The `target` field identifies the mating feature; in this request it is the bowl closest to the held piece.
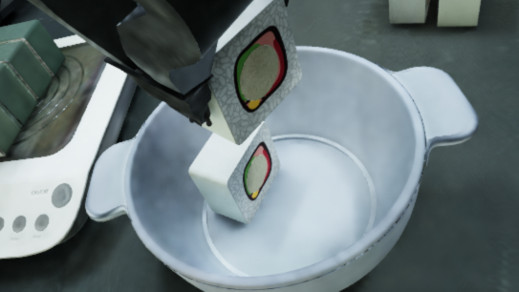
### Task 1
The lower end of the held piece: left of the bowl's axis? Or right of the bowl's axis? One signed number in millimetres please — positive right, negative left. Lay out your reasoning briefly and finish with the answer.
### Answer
Lower end at (250, 102), bowl at (259, 138)
Gap along the axis ≈ 21.4 mm
Pushed straight in, it lands at (263, 139)
Its miss has a component of 4.2 px right
Scale that way ≈ 2.49 px/mm
Offset = 4.2 / 2.49 = 1.7 mm
Answer: 1.7

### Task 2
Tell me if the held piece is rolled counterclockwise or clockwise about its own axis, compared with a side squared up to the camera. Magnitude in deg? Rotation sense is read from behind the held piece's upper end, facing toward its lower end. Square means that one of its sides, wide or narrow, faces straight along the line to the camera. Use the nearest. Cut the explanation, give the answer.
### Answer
36 deg counterclockwise

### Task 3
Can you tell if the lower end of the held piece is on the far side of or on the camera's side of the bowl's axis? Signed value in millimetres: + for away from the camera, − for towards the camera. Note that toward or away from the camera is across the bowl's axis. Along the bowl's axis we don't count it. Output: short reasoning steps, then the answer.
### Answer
Lower end at (250, 102), bowl at (259, 138)
Gap along the axis ≈ 21.4 mm
Pushed straight in, it lands at (263, 139)
Its miss has a component of 2.5 px towards the camera
Scale that way ≈ 1.83 px/mm
Offset = 2.5 / 1.83 = 1.4 mm
Answer: -1.4

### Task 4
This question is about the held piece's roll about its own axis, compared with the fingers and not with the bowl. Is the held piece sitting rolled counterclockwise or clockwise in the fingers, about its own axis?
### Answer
clockwise

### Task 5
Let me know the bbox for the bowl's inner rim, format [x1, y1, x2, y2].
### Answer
[129, 49, 414, 276]

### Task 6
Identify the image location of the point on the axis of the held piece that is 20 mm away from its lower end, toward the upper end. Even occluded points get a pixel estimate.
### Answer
(235, 60)

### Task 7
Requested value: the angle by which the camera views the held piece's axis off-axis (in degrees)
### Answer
48

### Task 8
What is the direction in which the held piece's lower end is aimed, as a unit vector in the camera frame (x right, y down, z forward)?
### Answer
[0.31, 0.66, 0.68]

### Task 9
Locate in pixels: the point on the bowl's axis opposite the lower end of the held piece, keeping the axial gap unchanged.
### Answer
(245, 101)

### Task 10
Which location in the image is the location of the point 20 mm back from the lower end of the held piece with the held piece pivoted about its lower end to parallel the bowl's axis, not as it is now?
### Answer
(235, 60)

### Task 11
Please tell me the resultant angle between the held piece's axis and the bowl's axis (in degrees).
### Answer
0
